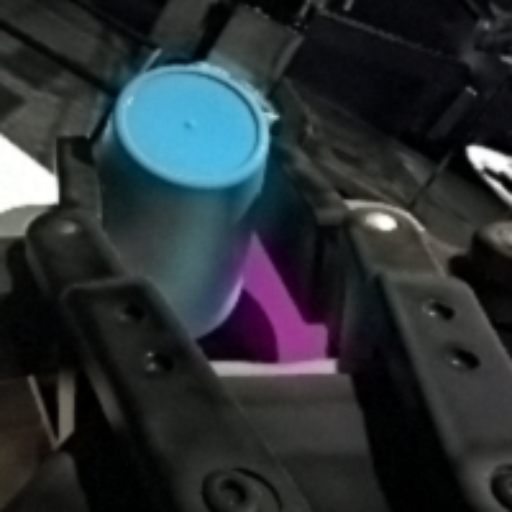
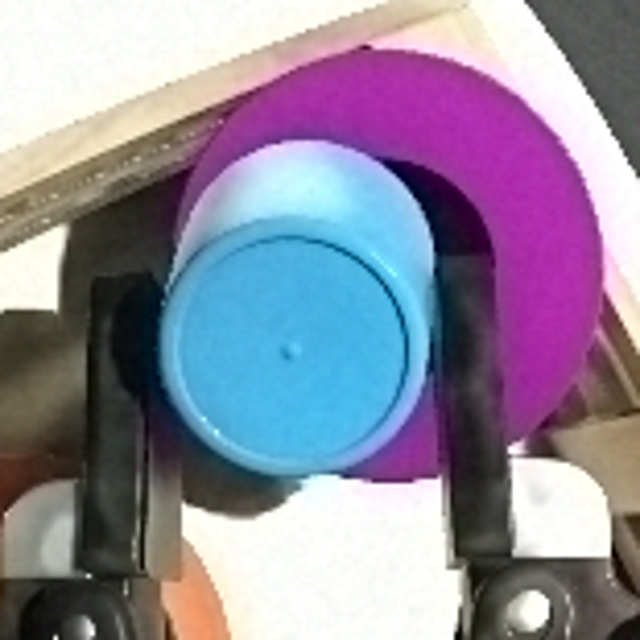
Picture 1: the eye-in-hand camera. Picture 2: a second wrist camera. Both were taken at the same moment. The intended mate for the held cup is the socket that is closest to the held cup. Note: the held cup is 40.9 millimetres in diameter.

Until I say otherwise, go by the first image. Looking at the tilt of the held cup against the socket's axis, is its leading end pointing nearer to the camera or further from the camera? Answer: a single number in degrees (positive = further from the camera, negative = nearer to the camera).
2.5

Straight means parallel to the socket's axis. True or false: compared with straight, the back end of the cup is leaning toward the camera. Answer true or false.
true

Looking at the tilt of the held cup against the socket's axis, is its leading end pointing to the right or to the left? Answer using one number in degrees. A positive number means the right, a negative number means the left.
-9.3

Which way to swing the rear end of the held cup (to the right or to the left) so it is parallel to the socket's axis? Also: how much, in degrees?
9.3° left

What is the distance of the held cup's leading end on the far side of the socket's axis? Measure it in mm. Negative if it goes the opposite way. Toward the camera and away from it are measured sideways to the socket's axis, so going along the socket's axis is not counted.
4.2

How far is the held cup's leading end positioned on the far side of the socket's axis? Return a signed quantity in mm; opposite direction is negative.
4.2
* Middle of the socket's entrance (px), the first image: (192, 344)
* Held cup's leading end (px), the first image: (155, 260)
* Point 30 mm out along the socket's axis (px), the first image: (191, 284)
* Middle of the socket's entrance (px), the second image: (381, 272)
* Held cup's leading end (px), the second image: (307, 268)
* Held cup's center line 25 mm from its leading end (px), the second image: (300, 300)
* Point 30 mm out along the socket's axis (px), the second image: (359, 295)
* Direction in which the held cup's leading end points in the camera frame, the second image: [-0.04, -0.22, 0.98]
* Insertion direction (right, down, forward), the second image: [0.12, -0.16, 0.98]
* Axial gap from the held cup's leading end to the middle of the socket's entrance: 33.6 mm
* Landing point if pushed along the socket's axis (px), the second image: (340, 247)
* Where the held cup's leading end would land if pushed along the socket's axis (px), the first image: (160, 328)

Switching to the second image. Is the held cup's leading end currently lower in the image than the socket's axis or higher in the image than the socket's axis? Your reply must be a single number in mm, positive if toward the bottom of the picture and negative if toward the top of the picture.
-4.7

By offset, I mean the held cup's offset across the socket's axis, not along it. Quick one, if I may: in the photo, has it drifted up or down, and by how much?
Up, 4.7 mm
